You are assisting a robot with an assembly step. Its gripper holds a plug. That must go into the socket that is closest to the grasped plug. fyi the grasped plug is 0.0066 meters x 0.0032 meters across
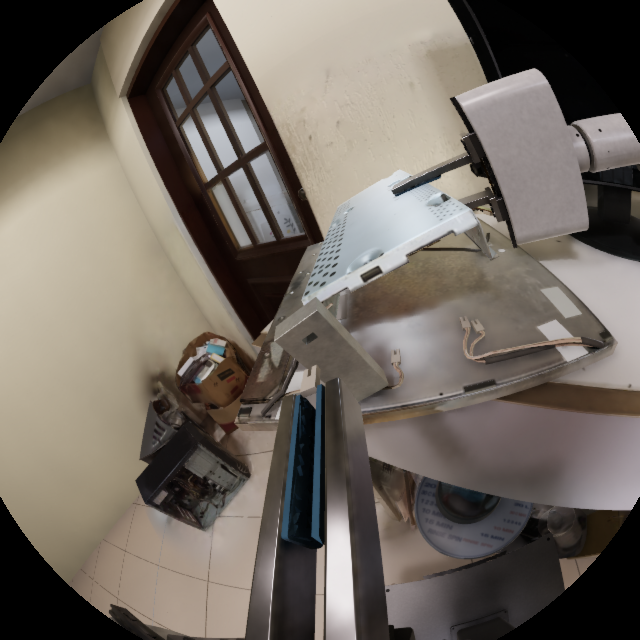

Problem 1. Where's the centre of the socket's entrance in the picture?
x=309, y=338
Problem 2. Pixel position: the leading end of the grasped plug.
x=312, y=370
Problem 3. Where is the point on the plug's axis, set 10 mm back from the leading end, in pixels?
x=310, y=386
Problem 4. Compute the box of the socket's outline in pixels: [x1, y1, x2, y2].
[301, 332, 318, 344]
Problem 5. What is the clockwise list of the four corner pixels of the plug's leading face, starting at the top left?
x=303, y=370, x=316, y=364, x=320, y=369, x=307, y=375
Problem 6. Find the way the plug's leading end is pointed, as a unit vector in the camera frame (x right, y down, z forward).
[0.05, -0.44, 0.90]
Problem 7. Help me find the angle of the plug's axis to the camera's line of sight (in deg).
38°
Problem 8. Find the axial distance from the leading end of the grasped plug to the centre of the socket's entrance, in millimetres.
28 mm
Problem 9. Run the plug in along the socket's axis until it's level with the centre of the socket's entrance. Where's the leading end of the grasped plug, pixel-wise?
x=309, y=329
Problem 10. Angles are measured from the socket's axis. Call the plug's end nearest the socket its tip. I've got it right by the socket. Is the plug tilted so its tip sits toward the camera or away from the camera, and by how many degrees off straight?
Tip away from the camera, 7°
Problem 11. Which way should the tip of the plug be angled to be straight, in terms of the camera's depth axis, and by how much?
Toward the camera, 7°
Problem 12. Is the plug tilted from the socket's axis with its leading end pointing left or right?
Right
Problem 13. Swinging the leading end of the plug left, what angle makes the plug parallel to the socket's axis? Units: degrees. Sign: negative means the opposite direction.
6
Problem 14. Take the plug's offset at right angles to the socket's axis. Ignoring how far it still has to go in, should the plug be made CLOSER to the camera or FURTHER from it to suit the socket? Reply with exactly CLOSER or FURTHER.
FURTHER
